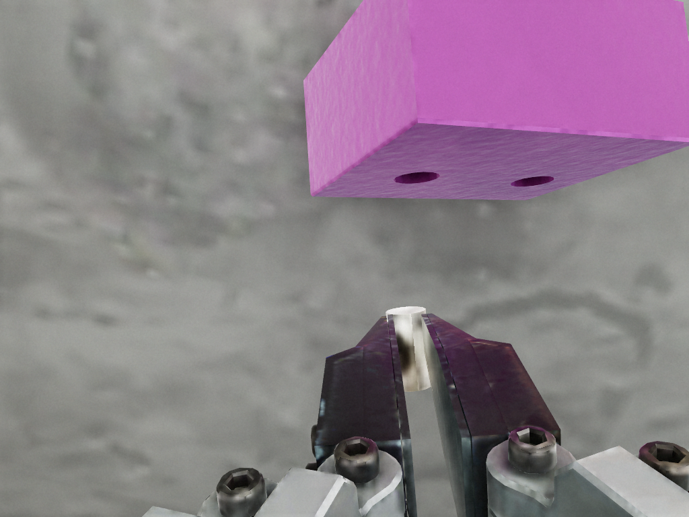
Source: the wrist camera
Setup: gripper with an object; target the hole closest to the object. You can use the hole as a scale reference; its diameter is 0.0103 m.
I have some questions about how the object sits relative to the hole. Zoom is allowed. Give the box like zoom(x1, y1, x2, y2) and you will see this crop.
zoom(260, 120, 630, 490)
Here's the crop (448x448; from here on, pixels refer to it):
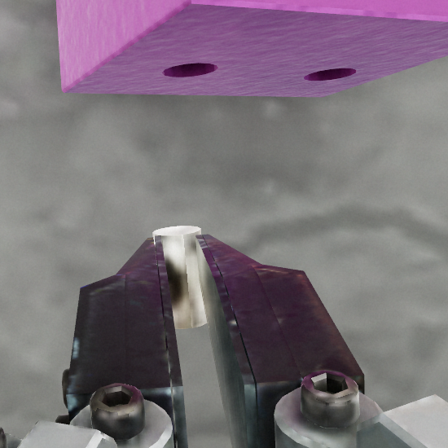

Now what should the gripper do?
Tilt the object's rear end 11.5° closer to the camera, pivoting on its leading end. Shift the object 5 mm right and 6 mm closer to the camera. Then push it straight in.
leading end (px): [176, 230]
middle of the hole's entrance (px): [189, 70]
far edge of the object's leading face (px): [176, 226]
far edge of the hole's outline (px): [189, 76]
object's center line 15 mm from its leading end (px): [183, 307]
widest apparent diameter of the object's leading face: 48 px
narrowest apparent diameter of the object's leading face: 9 px
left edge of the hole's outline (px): [161, 73]
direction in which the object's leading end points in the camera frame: [-0.10, -0.99, -0.09]
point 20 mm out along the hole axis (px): [198, 178]
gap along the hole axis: 29 mm
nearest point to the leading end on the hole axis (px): [203, 228]
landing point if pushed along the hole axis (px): [164, 80]
